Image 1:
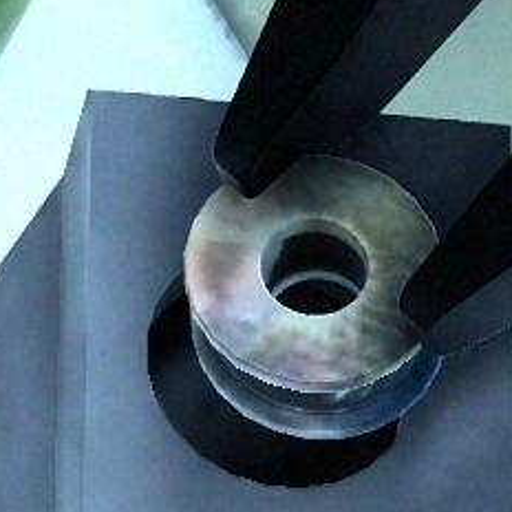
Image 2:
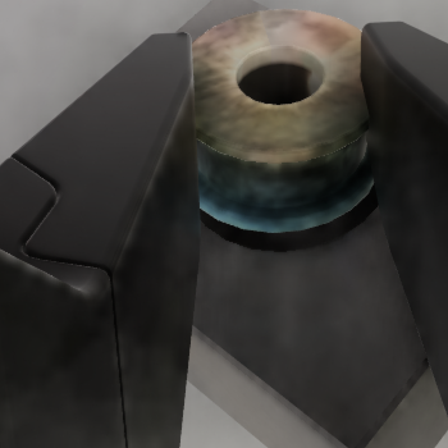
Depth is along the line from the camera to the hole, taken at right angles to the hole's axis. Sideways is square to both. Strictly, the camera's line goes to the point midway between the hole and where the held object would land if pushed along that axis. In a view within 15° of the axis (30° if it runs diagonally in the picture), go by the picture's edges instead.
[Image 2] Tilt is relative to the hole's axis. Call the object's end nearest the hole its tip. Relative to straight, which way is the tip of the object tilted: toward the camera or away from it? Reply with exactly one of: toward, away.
toward
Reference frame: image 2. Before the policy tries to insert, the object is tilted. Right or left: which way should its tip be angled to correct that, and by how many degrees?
Right, 6.2 degrees
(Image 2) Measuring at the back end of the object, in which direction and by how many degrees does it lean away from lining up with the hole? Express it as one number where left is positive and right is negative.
-6.2°
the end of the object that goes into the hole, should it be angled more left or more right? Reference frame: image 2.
right
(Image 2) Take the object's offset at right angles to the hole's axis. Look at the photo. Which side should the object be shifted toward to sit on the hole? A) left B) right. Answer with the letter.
B
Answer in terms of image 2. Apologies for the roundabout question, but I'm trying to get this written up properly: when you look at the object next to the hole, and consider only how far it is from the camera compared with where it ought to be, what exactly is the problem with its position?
It's too close to the camera
